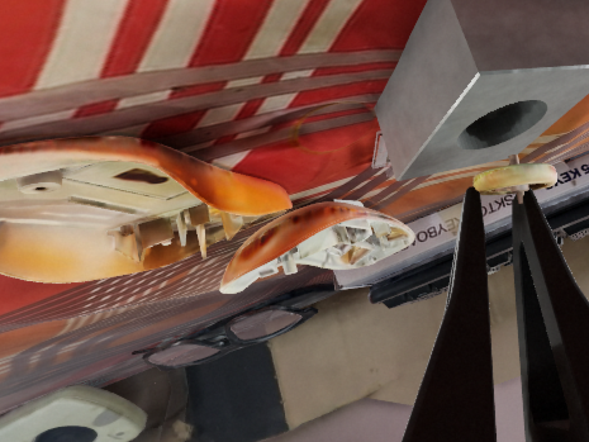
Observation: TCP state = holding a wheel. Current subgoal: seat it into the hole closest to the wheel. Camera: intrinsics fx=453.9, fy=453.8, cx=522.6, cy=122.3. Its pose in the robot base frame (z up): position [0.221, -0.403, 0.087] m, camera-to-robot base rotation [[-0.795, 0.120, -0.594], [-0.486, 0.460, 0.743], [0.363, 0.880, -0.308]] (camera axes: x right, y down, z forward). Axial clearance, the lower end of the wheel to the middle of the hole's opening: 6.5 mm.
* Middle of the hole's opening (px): (502, 126)
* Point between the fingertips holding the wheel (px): (496, 193)
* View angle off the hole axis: 72°
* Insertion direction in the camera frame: [-0.36, -0.88, 0.31]
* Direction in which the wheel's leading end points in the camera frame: [-0.12, -0.96, 0.24]
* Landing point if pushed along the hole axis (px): (505, 135)
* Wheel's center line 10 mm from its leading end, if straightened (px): (525, 186)
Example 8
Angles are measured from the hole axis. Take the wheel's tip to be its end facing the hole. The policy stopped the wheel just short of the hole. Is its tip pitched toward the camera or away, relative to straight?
Its tip is pitched toward the camera.
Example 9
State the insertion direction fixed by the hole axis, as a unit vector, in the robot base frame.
[0.00, 0.00, -1.00]
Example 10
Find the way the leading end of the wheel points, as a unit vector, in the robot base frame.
[-0.16, -0.21, -0.96]
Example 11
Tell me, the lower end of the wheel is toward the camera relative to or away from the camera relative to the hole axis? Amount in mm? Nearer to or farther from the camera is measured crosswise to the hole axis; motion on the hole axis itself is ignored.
Away, 8.7 mm
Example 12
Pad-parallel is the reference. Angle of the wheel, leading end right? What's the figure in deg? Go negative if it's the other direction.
-5
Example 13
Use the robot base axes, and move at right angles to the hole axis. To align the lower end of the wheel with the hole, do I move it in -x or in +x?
+x
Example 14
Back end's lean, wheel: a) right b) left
b
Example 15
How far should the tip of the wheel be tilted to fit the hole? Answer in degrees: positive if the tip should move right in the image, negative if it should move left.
-15°
